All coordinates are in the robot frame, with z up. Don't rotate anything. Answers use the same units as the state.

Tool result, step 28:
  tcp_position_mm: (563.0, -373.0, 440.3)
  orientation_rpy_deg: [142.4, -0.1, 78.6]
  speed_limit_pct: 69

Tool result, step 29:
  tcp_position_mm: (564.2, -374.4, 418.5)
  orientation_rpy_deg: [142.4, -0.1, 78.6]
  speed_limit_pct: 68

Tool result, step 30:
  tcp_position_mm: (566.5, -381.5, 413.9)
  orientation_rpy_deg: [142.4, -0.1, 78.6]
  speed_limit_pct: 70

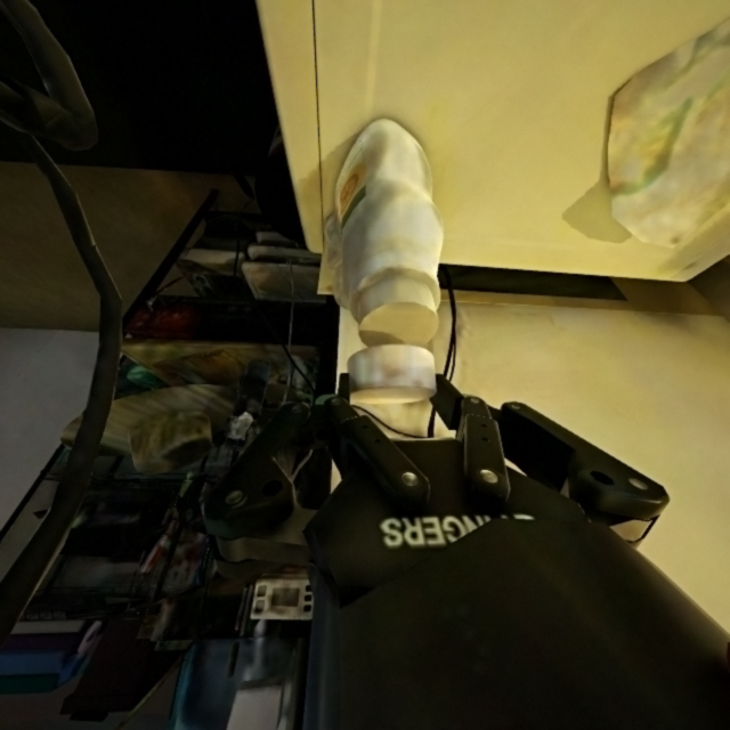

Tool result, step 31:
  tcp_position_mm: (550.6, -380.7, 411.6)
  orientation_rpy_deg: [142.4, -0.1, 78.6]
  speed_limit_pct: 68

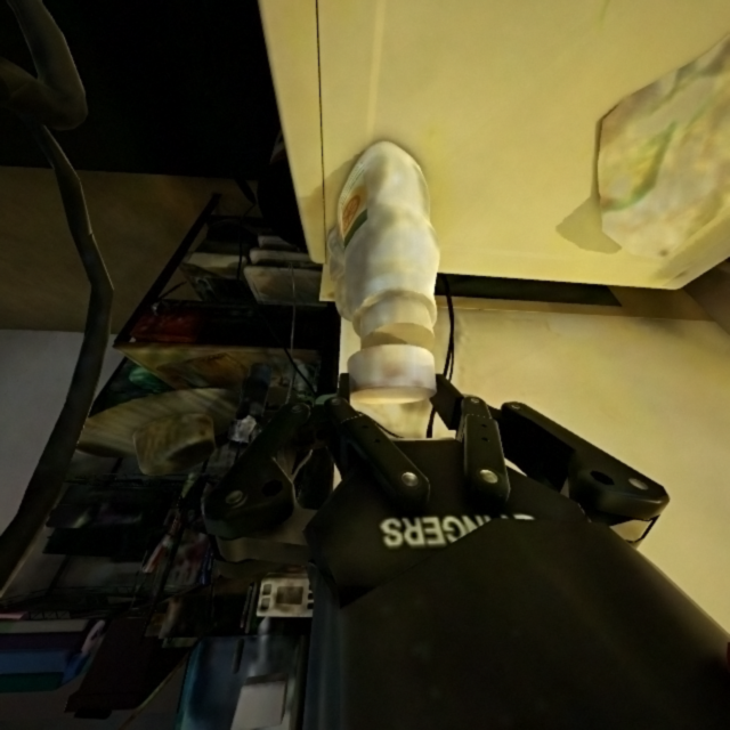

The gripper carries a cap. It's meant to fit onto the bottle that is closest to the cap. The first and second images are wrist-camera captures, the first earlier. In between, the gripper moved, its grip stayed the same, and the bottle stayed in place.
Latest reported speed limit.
68%
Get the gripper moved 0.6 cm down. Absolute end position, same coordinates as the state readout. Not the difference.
(550.6, -380.7, 405.6)
